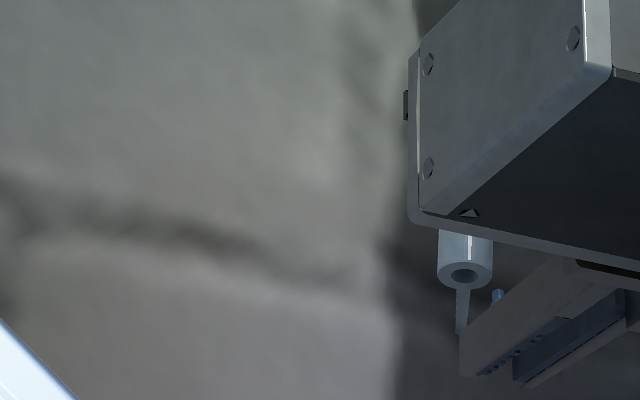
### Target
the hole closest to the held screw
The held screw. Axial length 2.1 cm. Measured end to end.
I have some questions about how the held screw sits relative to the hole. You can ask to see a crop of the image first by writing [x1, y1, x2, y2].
[420, 200, 560, 340]
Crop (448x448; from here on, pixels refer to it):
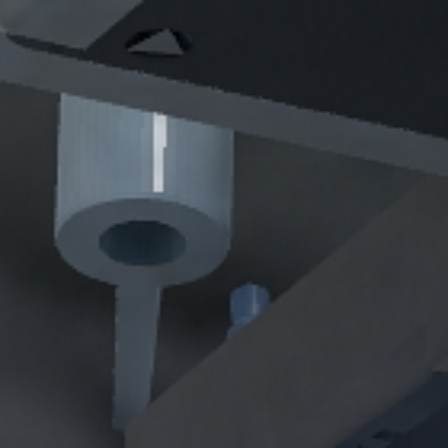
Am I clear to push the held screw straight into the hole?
No. Tilt the held screw's back end 5° left and 9° farther from the camera, pivoting on its leading end. Move the held screw 9 mm left and 2 mm closer to the camera. Then slide it straight in.
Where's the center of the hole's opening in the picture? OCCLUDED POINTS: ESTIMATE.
(142, 243)
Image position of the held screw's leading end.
(248, 283)
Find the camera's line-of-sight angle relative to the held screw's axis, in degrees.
50°
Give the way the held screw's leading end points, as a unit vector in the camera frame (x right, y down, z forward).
[-0.03, -0.74, 0.67]
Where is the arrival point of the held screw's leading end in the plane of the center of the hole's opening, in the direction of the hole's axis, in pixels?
(249, 260)
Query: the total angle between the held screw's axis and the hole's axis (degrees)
11°
